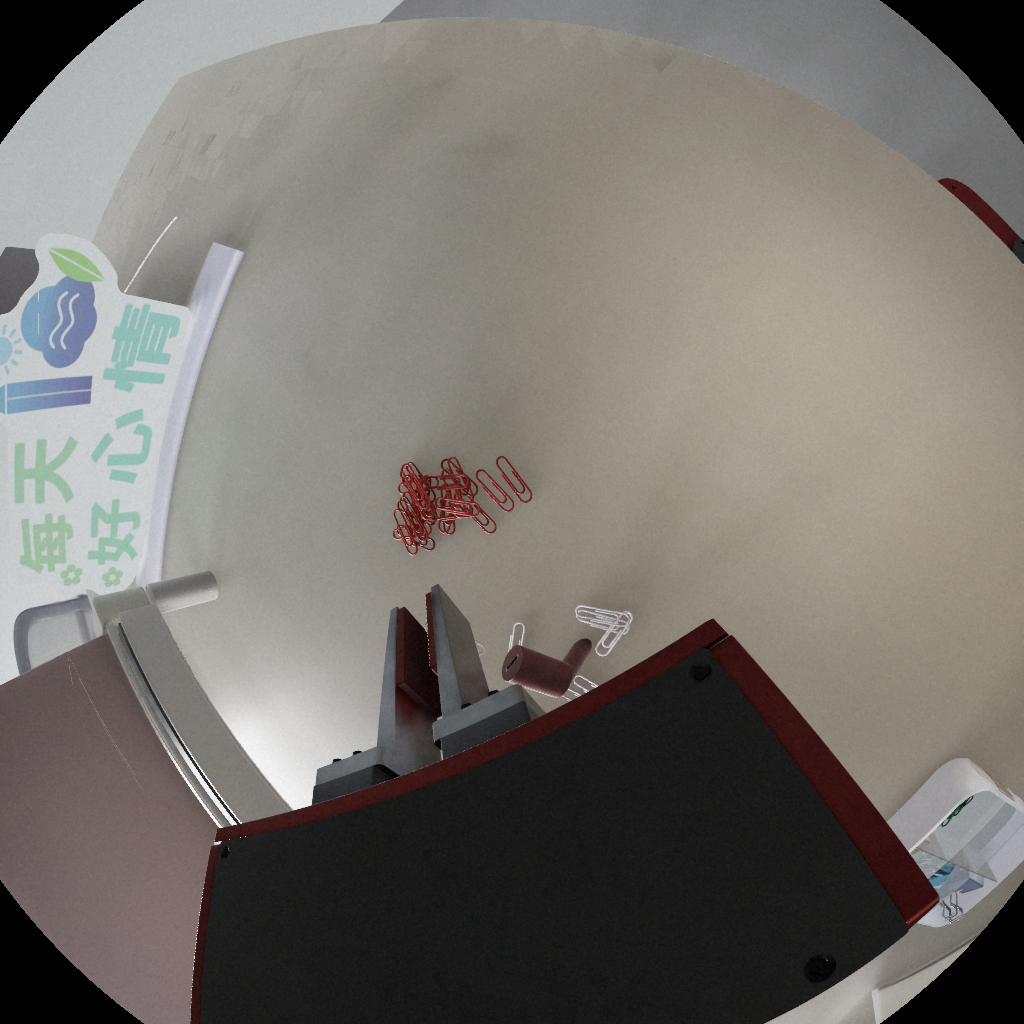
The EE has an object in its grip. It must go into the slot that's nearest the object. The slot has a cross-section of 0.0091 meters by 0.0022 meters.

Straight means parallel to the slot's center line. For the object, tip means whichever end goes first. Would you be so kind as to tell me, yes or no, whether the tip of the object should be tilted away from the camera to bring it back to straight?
No
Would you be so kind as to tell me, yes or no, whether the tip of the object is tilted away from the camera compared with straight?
Yes
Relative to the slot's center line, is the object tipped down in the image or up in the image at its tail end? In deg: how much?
Up, 3°
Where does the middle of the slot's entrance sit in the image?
(512, 662)
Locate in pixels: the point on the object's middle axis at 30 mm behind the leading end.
(425, 624)
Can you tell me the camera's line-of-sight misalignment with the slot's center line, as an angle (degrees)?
64°
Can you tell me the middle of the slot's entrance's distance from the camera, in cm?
19.8 cm
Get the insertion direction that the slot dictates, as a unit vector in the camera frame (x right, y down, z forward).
[0.84, 0.44, 0.30]
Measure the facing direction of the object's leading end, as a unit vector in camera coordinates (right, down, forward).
[0.77, 0.51, 0.38]
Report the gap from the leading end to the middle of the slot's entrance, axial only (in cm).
1.43 cm
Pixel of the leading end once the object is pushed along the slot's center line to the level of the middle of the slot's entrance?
(511, 663)
